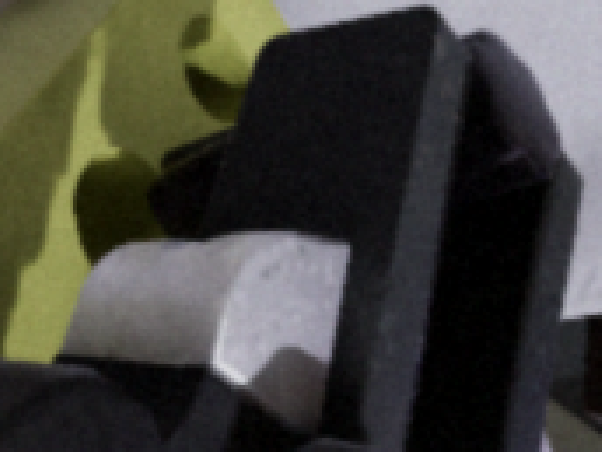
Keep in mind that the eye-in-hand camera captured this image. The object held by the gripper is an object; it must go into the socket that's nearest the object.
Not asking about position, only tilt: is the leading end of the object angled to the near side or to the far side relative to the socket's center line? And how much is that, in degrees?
far side, 1°
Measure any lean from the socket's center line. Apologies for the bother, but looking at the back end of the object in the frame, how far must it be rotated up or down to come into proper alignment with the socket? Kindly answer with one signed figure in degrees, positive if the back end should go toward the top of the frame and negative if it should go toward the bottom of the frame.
-3°
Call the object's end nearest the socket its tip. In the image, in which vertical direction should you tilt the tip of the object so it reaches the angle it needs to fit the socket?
Up
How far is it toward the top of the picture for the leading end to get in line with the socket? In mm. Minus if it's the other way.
1.8
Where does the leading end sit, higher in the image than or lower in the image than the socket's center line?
lower
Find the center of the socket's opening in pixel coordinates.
[127, 215]
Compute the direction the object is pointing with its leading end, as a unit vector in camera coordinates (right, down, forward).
[-0.79, 0.40, 0.48]
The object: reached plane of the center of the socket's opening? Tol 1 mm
no
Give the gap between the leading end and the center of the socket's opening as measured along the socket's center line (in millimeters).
9.7 mm
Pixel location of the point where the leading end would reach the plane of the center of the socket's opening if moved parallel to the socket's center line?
[129, 231]
